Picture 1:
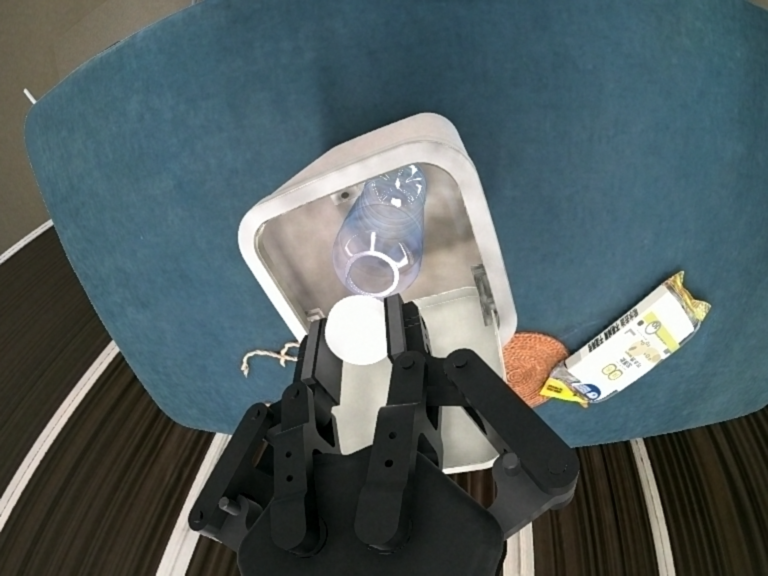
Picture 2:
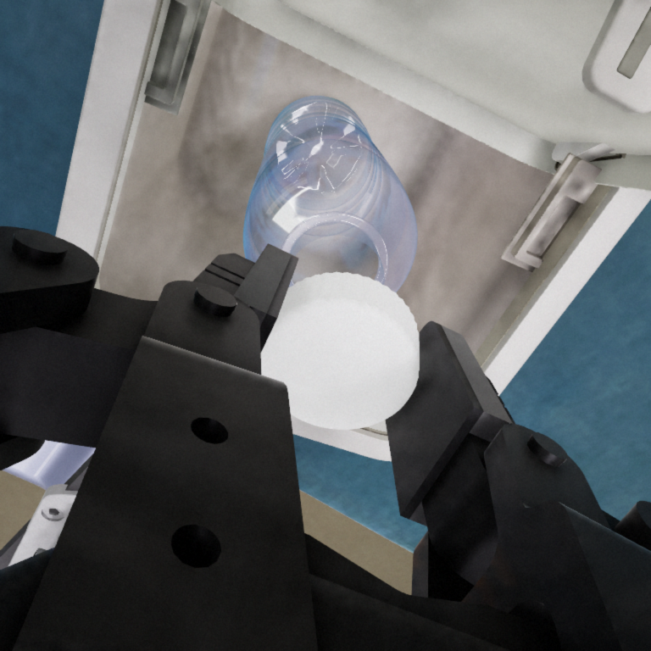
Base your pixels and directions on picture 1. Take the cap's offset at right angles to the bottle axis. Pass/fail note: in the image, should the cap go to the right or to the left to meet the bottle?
To the left
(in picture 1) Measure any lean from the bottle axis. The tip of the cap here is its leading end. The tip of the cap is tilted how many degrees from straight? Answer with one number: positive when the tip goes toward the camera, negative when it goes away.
-9°
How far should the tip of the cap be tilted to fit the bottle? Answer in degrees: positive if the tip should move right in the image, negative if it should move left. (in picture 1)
+3°
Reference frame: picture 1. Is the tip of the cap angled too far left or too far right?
Too far left
